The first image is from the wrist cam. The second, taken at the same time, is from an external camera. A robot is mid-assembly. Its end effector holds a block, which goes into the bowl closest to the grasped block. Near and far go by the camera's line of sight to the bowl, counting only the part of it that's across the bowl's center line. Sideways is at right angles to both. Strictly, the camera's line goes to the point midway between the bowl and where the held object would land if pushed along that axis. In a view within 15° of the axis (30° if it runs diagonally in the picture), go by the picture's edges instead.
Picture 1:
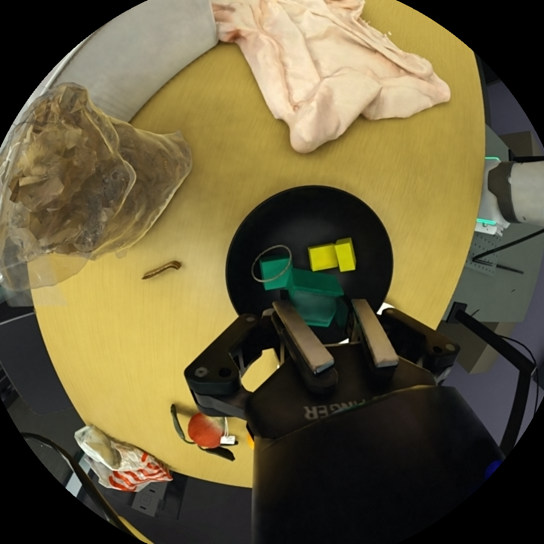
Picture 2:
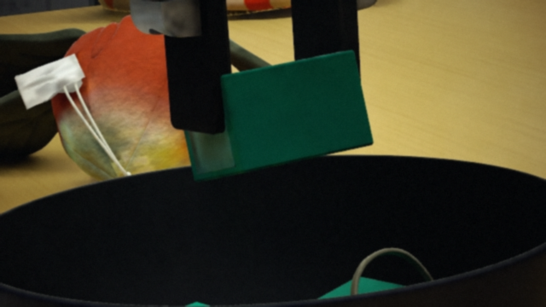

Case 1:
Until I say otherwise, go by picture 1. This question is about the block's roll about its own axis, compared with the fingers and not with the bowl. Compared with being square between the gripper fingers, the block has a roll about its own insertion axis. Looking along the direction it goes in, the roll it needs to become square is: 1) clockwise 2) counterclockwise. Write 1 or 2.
2
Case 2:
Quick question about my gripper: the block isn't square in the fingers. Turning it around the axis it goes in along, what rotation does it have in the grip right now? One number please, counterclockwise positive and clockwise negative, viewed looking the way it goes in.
-13°
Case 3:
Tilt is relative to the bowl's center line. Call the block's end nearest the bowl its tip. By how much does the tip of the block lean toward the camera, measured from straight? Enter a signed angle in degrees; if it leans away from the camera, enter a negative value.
12°
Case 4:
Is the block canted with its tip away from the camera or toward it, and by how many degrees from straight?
Tip toward the camera, 12°
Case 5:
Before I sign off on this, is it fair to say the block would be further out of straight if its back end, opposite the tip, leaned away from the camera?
Yes
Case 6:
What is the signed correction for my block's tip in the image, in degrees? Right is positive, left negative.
-8°
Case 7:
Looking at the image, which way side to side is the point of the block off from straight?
Right
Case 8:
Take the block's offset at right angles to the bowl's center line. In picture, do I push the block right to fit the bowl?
Yes
